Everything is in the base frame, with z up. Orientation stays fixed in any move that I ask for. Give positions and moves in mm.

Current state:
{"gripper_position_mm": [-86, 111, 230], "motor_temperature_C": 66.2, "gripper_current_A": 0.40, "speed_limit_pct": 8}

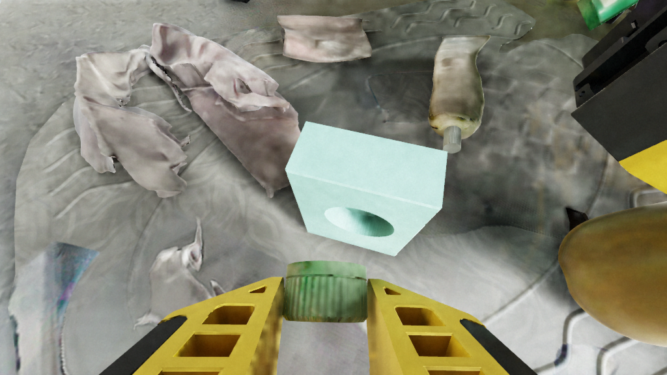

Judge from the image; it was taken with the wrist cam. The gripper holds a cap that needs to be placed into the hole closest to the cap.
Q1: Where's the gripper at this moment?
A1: [-86, 111, 230]
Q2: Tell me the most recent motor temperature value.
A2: 66.2 C
